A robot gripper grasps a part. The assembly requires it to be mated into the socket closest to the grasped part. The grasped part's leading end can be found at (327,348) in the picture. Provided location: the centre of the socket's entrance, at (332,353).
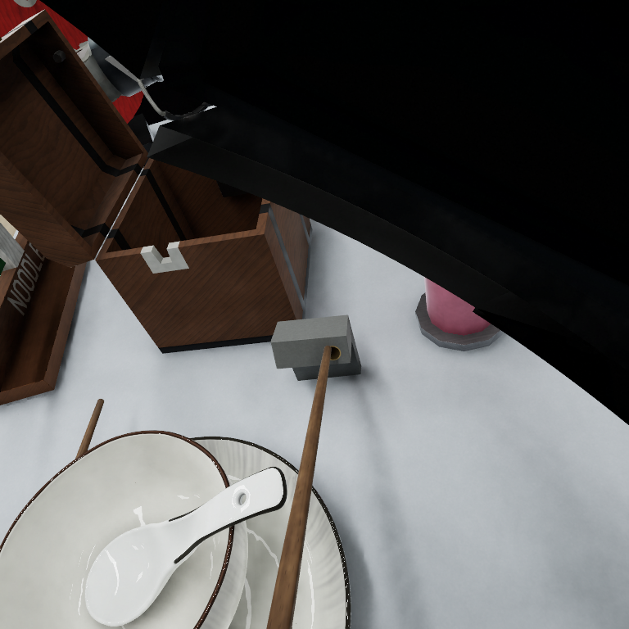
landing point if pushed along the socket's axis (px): (328,347)
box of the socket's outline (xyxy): [325, 346, 339, 359]
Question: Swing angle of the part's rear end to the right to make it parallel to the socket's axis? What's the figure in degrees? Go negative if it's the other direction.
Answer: 1
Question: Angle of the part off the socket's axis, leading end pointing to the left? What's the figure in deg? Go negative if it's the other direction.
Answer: -1
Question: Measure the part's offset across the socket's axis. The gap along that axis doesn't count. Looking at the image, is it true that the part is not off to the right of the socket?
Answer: Yes
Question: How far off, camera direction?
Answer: 3.6 mm too close to the camera.
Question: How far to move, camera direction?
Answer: 3.6 mm away from the camera.
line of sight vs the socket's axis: 31°
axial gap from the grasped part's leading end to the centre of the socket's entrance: 1.2 mm
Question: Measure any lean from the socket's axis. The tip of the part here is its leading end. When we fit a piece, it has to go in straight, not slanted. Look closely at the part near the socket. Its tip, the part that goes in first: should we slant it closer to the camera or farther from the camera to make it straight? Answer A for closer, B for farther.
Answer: A
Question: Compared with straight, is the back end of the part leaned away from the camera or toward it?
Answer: Toward the camera
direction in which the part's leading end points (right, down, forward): [0.11, -0.40, 0.91]
